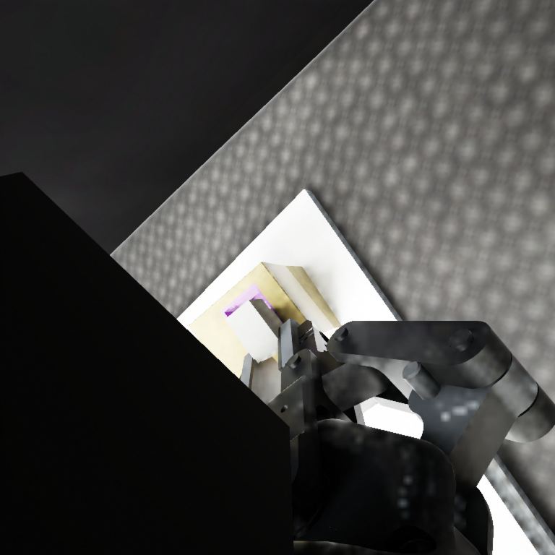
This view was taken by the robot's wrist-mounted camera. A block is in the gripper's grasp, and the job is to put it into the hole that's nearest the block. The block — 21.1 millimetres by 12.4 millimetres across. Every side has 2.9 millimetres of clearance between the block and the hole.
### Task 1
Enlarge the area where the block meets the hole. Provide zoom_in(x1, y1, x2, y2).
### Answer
zoom_in(200, 250, 380, 430)
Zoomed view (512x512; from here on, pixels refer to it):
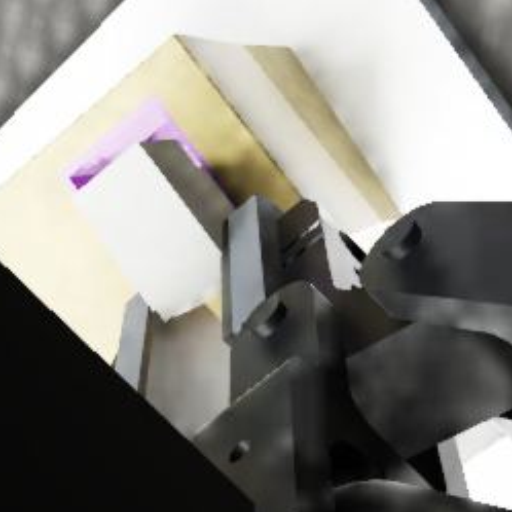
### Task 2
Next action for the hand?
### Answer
Shift the block 2.4 mm up in the image and 7.1 mm away from the camera. Then slide it straight in.
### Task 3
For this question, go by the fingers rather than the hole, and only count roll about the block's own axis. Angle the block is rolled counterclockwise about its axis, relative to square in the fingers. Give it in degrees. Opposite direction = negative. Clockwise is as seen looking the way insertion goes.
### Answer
-1
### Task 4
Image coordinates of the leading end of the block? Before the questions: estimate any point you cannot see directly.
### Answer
(208, 216)
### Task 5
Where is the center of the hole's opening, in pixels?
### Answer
(162, 210)
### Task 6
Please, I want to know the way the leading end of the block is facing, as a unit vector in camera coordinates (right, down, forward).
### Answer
[0.29, 0.01, 0.96]
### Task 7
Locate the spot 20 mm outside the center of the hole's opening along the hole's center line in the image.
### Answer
(115, 219)
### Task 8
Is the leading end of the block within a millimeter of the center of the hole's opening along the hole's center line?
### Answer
Yes
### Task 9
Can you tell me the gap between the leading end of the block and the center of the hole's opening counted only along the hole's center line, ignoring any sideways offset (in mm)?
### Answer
0.7
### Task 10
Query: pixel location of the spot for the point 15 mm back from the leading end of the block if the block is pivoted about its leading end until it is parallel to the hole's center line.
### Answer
(176, 223)
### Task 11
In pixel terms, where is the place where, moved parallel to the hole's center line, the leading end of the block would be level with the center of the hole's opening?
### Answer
(209, 215)
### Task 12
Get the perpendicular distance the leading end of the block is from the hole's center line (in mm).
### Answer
7.5
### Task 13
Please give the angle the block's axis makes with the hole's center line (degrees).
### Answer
1
